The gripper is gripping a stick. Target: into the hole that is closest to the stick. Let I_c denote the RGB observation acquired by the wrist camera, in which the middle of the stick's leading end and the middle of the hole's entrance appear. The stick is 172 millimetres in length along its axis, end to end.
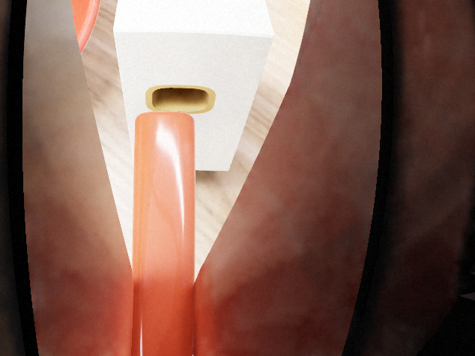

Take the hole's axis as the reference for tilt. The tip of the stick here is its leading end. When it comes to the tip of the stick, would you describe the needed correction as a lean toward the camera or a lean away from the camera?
Toward
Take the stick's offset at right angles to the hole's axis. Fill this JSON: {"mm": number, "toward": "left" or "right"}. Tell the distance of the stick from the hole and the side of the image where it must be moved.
{"mm": 5.4, "toward": "right"}
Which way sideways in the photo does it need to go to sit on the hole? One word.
right
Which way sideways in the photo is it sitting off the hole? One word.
left
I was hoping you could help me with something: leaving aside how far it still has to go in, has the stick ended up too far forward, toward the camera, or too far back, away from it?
forward
